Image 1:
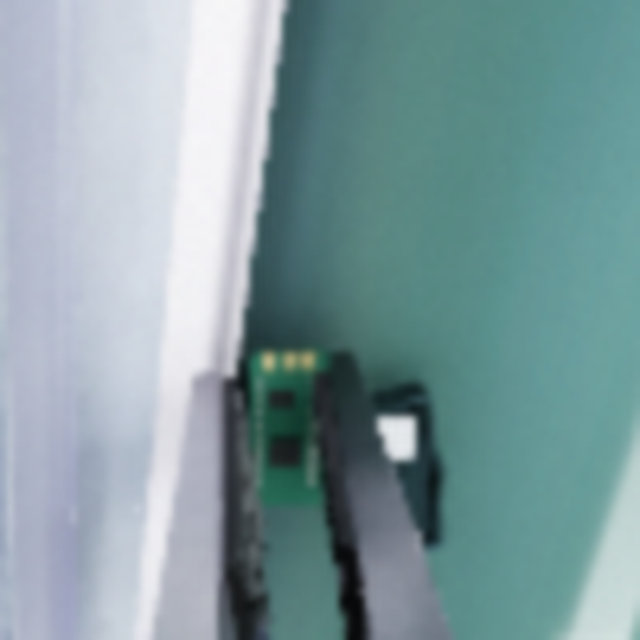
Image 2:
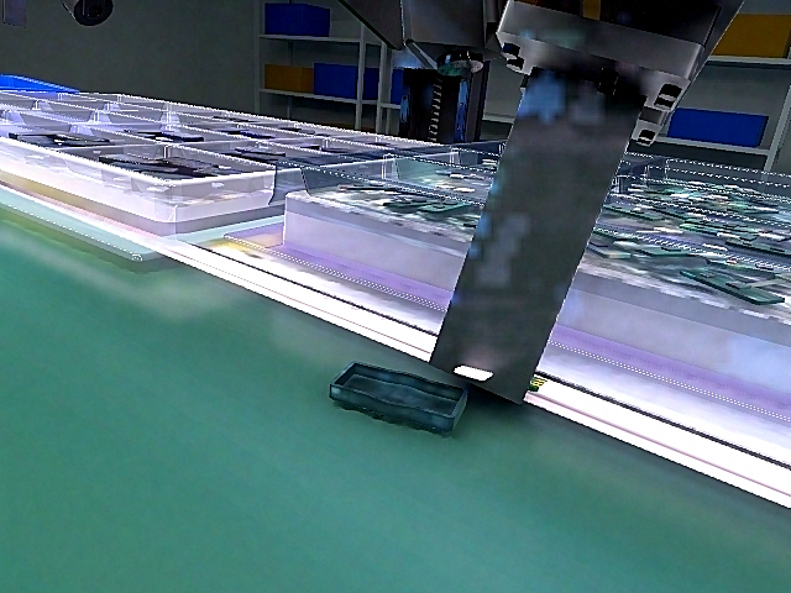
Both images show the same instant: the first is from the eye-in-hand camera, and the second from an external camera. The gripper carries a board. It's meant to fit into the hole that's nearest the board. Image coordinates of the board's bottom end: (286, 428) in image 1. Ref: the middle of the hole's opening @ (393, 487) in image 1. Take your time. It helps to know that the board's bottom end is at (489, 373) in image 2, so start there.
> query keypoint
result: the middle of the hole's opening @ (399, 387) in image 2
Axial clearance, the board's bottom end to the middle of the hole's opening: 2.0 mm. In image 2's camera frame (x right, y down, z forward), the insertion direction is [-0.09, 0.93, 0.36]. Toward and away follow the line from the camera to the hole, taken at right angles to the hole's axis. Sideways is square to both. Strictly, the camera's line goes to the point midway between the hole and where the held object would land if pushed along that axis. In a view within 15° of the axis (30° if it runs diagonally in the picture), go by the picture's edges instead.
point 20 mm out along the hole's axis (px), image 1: (444, 575)
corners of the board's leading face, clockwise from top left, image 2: (433, 362), (449, 356), (547, 384), (537, 393)
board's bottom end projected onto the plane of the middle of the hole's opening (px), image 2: (488, 380)
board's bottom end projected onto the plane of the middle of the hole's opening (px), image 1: (282, 420)
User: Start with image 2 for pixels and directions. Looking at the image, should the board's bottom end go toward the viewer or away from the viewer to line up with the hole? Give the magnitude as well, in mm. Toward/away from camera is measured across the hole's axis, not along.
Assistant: 11 mm toward
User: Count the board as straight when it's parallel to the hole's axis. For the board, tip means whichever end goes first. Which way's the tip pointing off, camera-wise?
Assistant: Toward the camera.
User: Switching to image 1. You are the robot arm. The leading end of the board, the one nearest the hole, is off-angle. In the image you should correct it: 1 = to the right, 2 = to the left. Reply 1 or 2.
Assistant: 2
